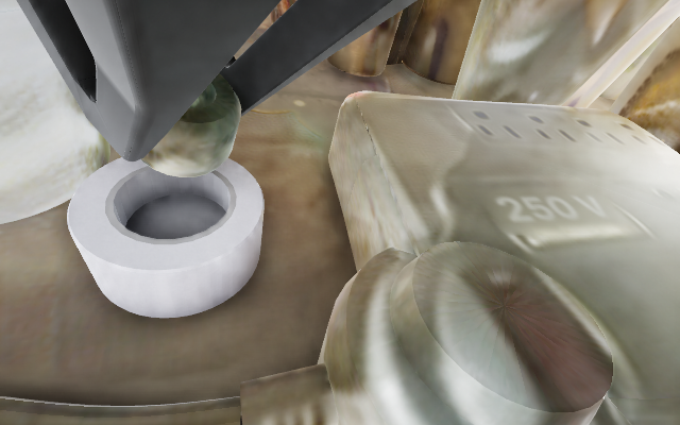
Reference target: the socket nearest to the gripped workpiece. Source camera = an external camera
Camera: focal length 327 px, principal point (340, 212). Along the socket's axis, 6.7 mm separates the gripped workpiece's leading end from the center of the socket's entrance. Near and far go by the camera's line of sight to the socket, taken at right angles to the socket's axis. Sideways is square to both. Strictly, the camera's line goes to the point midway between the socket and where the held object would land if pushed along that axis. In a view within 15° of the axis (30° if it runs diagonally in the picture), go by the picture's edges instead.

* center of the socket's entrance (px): (175, 198)
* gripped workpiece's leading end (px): (181, 142)
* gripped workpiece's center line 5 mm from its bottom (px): (183, 128)
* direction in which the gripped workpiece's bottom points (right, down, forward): [-0.43, 0.51, 0.75]
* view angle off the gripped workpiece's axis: 42°
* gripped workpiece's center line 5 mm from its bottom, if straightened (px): (179, 124)
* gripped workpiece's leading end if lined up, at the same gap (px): (171, 176)
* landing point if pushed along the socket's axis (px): (184, 163)
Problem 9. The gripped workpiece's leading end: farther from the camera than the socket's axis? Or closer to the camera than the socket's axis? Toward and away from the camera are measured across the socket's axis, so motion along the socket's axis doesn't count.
farther
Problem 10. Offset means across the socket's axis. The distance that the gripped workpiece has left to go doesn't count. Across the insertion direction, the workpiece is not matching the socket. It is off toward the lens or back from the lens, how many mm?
Back from the lens, 13.1 mm.
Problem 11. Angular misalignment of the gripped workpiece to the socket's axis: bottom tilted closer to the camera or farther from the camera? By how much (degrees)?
farther, 14°
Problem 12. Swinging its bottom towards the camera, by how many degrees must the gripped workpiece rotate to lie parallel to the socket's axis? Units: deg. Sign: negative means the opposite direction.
14
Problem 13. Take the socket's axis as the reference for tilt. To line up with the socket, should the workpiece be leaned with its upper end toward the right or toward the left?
Its upper end should be leaned toward the left.
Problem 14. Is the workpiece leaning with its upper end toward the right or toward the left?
Its upper end is leaning toward the right.
